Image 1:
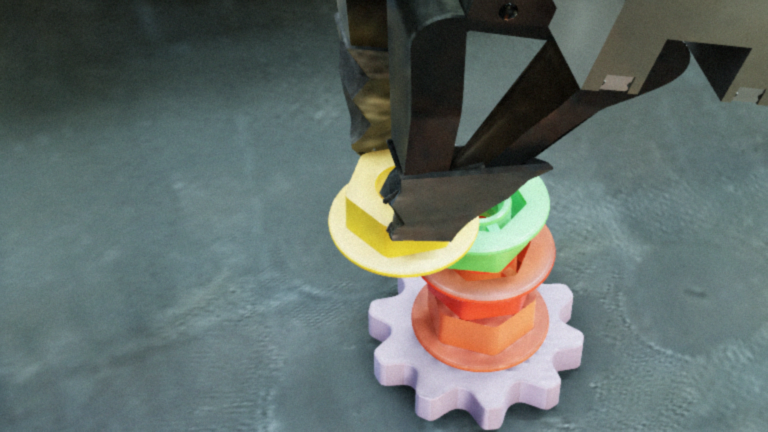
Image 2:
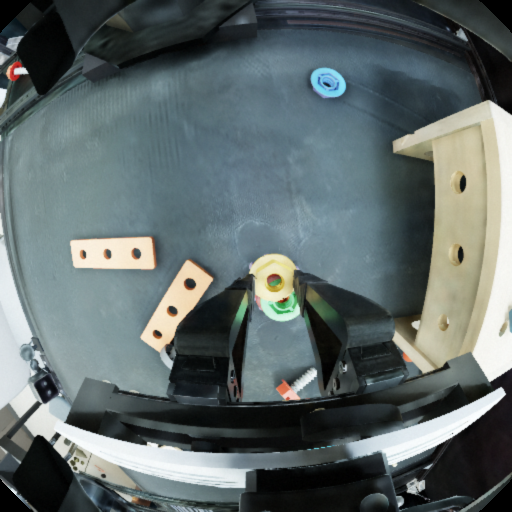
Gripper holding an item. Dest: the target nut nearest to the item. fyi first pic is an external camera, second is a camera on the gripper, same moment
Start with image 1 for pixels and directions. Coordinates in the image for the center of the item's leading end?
(403, 223)
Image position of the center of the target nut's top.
(476, 197)
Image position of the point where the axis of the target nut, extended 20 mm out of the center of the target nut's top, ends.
(480, 135)
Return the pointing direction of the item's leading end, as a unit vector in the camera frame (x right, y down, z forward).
[0.01, 0.69, 0.72]
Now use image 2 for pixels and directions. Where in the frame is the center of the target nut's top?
(283, 301)
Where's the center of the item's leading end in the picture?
(273, 277)
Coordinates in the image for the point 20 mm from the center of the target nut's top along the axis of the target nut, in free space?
(287, 312)
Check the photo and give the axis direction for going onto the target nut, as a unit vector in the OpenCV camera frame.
[0.00, -0.19, 0.98]
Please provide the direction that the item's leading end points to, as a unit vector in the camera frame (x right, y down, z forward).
[0.01, -0.19, 0.98]
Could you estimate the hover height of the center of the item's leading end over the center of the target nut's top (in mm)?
3.9
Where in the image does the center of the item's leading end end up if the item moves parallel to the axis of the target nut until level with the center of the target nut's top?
(273, 276)
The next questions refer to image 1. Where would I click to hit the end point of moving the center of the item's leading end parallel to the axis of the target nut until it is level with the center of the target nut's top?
(403, 235)
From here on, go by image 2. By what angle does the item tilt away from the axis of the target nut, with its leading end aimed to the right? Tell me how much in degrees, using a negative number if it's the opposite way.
+1
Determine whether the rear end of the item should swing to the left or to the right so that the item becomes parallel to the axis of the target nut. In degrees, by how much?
1° right
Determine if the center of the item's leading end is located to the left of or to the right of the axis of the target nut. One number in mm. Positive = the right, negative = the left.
-2.4
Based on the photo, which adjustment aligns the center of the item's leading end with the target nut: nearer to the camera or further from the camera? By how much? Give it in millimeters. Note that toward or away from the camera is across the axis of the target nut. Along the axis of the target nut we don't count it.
21.1 mm further
